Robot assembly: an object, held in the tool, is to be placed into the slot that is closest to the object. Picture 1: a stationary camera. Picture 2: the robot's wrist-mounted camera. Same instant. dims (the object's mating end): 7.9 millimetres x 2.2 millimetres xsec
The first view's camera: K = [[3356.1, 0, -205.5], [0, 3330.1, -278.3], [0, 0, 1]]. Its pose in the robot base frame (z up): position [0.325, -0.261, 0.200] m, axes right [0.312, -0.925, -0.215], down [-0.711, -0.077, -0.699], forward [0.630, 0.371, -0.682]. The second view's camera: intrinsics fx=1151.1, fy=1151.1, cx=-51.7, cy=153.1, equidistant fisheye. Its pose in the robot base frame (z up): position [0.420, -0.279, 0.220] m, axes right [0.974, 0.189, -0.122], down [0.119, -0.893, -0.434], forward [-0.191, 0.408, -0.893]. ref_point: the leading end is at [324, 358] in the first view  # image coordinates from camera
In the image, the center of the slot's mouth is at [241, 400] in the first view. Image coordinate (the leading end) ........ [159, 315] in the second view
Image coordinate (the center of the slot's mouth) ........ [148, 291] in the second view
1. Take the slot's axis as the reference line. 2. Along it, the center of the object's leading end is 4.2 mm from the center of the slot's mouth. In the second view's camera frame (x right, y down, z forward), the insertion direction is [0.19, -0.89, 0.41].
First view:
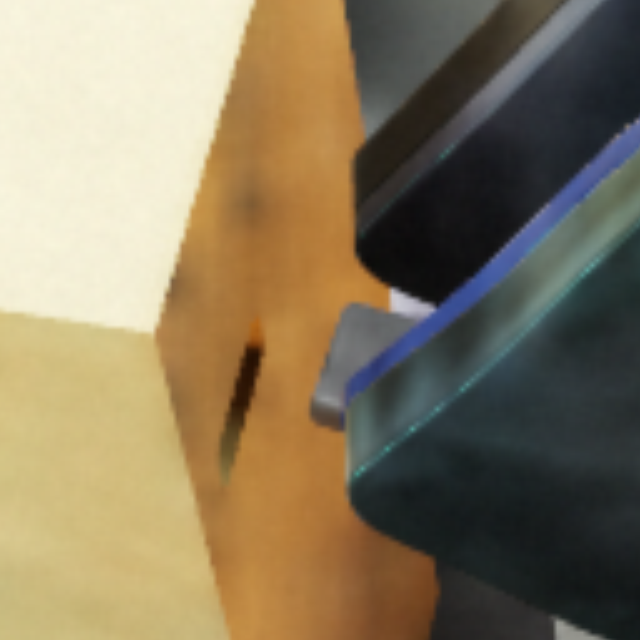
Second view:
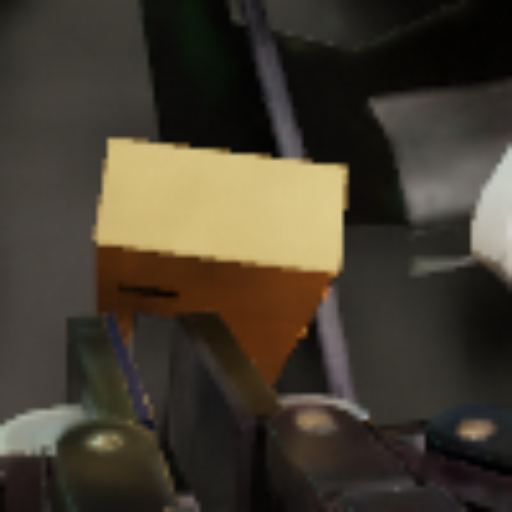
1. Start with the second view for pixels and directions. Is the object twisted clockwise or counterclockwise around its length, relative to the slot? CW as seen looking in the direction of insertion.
Clockwise
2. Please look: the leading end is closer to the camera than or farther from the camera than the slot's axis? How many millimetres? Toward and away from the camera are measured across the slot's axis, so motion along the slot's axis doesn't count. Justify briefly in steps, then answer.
The second view: leading end at [159, 315], slot at [148, 291]
The first view: leading end at [324, 358], slot at [241, 400]
Let g be the gap along the axis, d the offset away from the second view's camera, and s the offset to the right in the second view
s ≈ 2.3 mm
In the second view it looks 3.4 mm out along the axis: 0.95 g + 0.33 d = 3.4
In the first view it looks -2.9 mm across the axis (down is positive): 0.52 d - 0.85 s = -2.9
Solving: g = 4.2 mm, d = -1.8 mm
=> Closer, 1.8 mm
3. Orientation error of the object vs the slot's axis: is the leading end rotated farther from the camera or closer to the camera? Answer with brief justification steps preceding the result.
If it were straight, the object would be seen about 72° from end-on
It's seen about 85° from end-on
Its rear end leans 85 - 72 = 13° farther from the camera, so its leading end points closer to the camera
=> Closer
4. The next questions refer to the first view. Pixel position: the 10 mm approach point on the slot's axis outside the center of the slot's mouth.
[427, 429]
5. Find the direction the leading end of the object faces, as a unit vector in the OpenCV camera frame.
[-0.94, -0.27, 0.23]
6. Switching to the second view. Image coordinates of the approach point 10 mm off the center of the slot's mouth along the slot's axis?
[139, 351]
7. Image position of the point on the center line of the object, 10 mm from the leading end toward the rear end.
[148, 378]
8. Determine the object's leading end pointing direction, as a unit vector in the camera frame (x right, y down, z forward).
[0.20, -0.96, 0.18]
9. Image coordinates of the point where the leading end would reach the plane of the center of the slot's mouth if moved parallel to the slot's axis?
[163, 290]
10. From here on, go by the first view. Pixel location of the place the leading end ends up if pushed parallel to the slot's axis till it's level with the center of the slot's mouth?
[246, 346]
